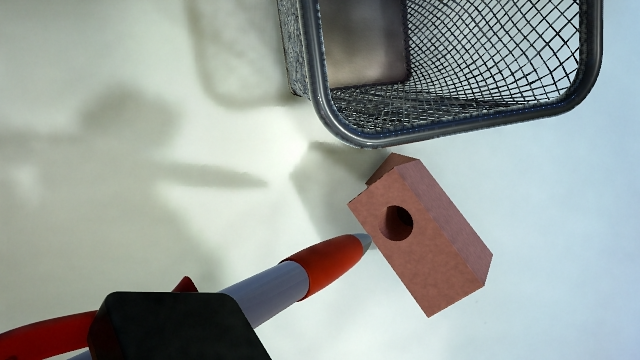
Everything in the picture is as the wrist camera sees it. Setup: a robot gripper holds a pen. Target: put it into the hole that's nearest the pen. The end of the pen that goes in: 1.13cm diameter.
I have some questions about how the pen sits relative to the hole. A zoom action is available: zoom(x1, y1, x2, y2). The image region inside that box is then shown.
zoom(300, 190, 430, 320)
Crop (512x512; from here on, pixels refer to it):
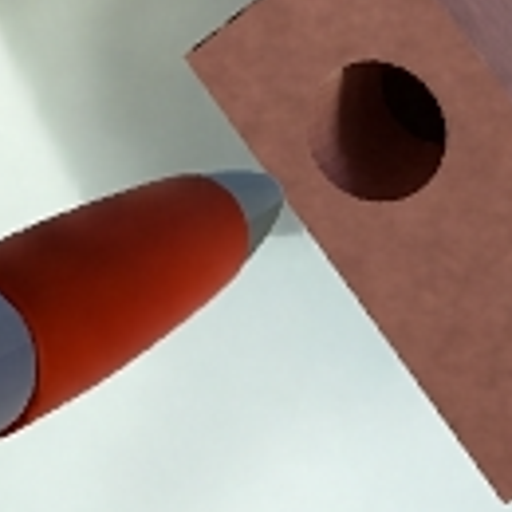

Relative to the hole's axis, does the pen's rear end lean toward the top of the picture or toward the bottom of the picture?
Up

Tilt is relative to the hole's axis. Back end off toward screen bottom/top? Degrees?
Toward screen top, 3°

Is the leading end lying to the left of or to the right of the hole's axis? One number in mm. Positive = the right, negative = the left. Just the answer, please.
-3

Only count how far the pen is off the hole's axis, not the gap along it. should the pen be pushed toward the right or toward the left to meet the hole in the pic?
toward the right

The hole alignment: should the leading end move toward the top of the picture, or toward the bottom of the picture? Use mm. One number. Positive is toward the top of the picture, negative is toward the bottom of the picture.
1

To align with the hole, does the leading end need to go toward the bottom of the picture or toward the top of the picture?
Up

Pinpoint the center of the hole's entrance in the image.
[374, 131]

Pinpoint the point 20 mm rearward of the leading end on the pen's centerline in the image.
[180, 240]

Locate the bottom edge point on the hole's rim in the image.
[373, 202]

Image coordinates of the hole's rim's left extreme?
[305, 124]

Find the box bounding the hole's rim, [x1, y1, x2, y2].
[306, 60, 446, 202]

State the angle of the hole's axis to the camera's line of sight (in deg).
20°

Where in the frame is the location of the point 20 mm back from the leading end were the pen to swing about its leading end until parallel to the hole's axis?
[180, 252]

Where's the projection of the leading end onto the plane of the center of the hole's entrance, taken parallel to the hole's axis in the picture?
[342, 140]
